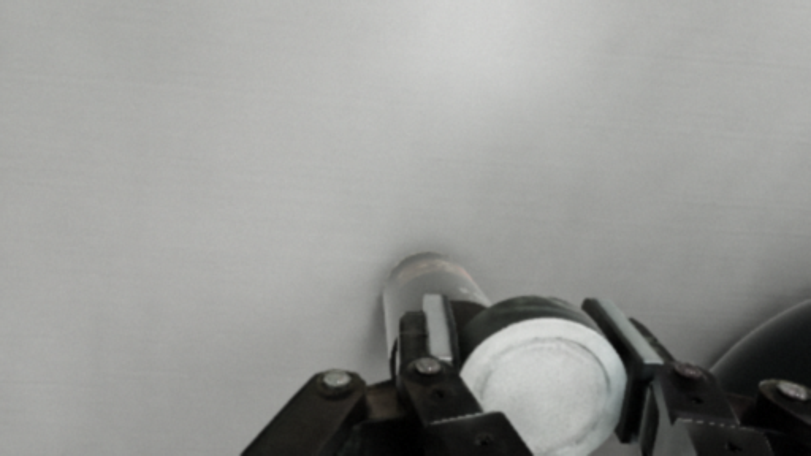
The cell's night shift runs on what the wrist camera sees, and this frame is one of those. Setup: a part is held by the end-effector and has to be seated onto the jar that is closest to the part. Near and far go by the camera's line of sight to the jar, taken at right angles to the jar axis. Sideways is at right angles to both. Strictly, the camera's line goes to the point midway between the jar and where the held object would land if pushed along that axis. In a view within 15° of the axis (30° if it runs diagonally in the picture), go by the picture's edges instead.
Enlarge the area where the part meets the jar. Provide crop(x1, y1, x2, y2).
crop(320, 86, 690, 456)
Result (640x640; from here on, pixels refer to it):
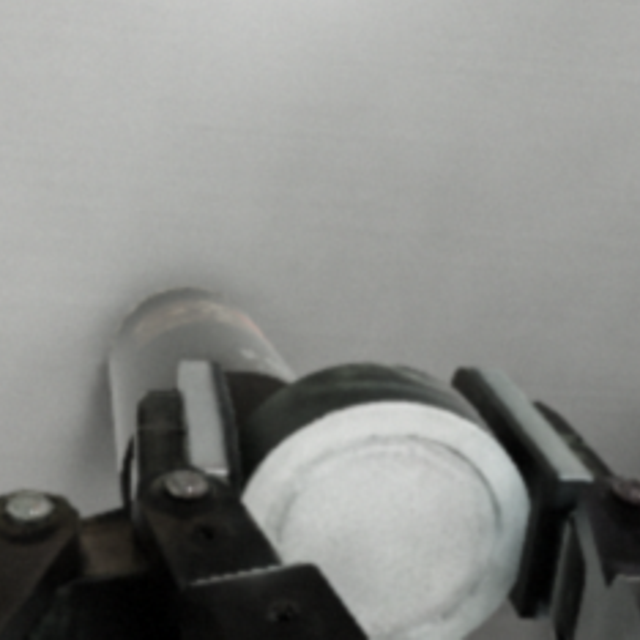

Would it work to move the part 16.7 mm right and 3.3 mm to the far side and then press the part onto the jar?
No. That move goes the wrong way. Swing the part's back end 6° right and 9° to the near side, pivoting on its leading end. Shift the part 16.7 mm left and 3.3 mm to the far side. Then push it straight on.

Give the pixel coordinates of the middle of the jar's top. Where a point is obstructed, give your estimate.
(234, 481)

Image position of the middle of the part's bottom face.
(358, 489)

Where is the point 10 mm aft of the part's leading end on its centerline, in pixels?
(375, 530)

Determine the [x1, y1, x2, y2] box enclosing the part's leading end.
[218, 362, 496, 606]

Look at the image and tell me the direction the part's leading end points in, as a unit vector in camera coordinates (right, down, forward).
[-0.04, -0.32, 0.95]

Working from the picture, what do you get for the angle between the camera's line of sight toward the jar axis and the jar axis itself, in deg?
22

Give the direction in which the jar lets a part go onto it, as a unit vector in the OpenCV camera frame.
[-0.06, -0.13, 0.99]

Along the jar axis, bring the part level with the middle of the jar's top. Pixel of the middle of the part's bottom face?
(308, 421)
